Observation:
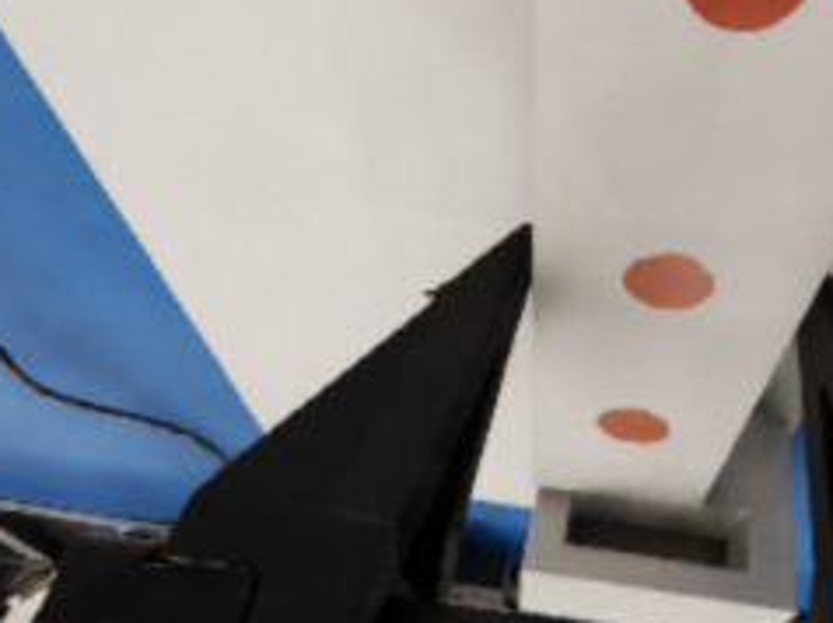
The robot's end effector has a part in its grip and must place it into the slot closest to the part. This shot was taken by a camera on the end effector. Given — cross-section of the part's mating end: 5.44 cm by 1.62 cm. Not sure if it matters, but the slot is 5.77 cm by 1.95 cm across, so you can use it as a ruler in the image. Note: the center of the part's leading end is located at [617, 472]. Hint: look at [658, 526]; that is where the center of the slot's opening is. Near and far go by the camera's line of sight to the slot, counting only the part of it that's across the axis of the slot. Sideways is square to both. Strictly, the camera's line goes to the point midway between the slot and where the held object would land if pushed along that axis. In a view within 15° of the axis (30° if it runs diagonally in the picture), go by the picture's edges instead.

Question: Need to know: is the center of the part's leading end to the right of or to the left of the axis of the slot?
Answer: left
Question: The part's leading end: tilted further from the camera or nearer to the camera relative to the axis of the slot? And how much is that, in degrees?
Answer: 1° further
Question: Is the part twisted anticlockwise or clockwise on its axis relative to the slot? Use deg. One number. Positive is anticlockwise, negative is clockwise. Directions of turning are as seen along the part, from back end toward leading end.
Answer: 1
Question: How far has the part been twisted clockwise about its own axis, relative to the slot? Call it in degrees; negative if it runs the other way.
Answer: -1
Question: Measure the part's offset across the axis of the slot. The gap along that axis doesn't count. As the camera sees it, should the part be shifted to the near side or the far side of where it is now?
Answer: the near side
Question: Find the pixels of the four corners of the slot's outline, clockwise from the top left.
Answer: [573, 483], [748, 511], [748, 572], [563, 543]
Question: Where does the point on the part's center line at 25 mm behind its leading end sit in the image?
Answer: [626, 438]
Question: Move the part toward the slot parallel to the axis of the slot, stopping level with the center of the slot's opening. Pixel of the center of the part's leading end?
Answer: [616, 476]
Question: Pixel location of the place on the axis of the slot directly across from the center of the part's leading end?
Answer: [660, 523]
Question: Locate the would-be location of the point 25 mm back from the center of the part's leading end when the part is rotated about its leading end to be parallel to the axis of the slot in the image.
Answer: [627, 438]
